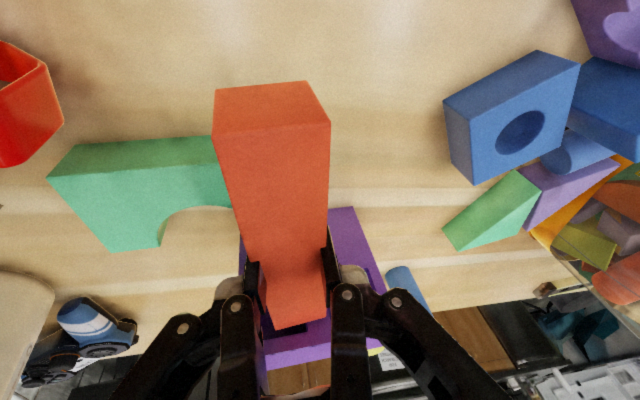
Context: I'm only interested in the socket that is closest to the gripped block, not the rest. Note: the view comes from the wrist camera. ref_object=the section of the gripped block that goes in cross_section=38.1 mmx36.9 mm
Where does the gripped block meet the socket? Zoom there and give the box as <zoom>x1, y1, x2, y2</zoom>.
<zoom>180, 90, 470, 380</zoom>
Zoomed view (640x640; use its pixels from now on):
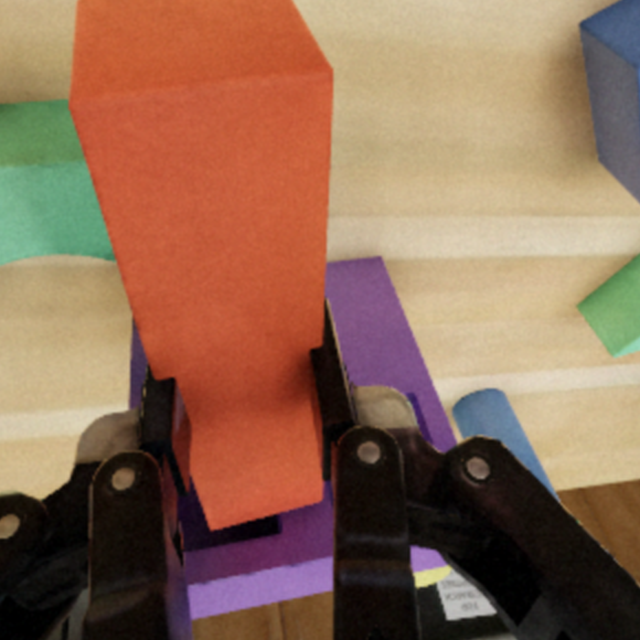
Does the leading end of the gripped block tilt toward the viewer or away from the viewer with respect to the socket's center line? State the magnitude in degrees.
Away, 1°
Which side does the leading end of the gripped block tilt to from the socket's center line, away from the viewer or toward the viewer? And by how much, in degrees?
Away, 1°
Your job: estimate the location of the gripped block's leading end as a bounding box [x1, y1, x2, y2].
[195, 399, 324, 532]
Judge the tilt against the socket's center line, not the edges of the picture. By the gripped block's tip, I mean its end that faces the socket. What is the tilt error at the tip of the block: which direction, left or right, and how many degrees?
Right, 2°
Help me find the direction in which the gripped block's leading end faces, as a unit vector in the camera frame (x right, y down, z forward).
[0.00, 0.71, 0.70]
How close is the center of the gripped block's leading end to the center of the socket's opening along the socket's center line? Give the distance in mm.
1 mm
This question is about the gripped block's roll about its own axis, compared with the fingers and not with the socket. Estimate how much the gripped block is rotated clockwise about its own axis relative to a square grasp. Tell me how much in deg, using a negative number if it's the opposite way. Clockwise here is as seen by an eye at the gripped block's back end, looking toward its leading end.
-7
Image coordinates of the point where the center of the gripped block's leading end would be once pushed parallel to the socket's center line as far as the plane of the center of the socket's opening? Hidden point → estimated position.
[257, 461]
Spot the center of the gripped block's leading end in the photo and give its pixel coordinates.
[257, 460]
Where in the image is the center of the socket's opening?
[214, 480]
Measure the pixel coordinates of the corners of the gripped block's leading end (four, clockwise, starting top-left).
[195, 422], [296, 399], [324, 502], [209, 532]
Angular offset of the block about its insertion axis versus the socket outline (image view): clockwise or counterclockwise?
counterclockwise
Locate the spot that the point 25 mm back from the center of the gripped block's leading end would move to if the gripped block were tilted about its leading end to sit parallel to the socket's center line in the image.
[254, 421]
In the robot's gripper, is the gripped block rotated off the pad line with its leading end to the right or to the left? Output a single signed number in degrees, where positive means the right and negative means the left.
-1
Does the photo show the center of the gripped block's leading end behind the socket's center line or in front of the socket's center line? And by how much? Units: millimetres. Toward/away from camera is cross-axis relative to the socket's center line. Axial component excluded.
Behind, 3 mm
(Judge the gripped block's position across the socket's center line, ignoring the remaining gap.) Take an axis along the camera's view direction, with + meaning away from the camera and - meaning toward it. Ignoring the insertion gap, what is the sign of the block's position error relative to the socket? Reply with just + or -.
+
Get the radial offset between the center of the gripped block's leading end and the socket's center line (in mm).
15 mm
